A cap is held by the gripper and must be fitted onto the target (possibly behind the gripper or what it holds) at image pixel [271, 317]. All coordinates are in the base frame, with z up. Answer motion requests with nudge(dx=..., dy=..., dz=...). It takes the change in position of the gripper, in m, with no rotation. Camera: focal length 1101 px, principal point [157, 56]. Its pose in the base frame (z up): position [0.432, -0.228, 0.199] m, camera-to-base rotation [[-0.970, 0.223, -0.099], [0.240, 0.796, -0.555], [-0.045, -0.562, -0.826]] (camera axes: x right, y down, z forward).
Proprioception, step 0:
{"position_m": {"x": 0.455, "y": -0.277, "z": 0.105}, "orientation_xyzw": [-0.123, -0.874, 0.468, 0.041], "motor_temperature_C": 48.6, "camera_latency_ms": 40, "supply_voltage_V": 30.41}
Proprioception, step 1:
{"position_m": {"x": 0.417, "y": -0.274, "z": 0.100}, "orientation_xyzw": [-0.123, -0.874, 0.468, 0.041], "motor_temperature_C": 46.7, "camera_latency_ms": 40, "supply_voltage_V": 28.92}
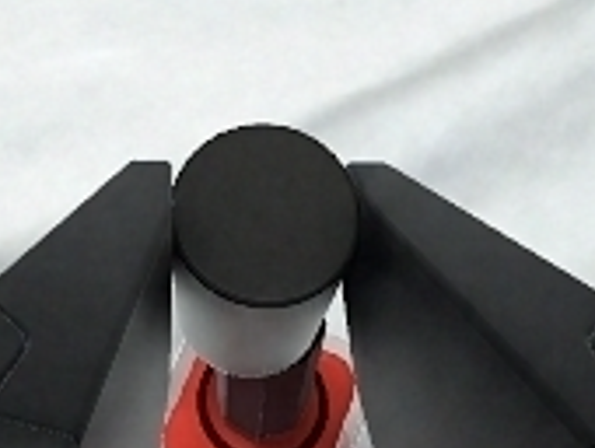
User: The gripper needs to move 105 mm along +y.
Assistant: nudge(dx=0.000, dy=0.105, dz=0.000)
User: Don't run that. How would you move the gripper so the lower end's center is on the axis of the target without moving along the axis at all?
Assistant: nudge(dx=-0.002, dy=0.002, dz=0.000)
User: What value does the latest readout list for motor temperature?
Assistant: 46.7 C
